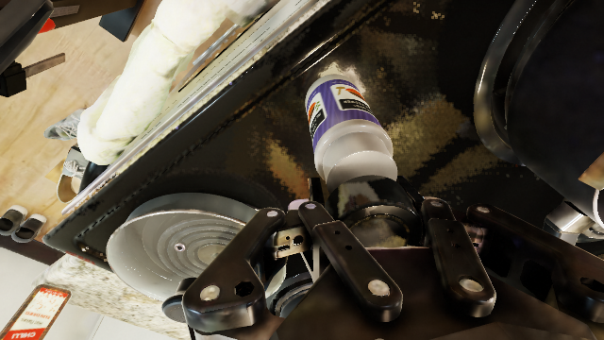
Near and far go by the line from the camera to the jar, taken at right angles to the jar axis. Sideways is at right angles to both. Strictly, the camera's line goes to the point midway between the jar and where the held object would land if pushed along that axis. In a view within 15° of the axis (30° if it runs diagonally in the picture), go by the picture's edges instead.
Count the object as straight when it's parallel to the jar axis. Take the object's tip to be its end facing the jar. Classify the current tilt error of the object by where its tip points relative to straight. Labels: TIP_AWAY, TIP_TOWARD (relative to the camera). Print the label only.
TIP_AWAY

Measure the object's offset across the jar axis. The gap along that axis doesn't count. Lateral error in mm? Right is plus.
-3.4 mm

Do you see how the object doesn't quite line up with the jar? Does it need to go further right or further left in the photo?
It needs to go further right.

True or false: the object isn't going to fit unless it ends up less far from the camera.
True
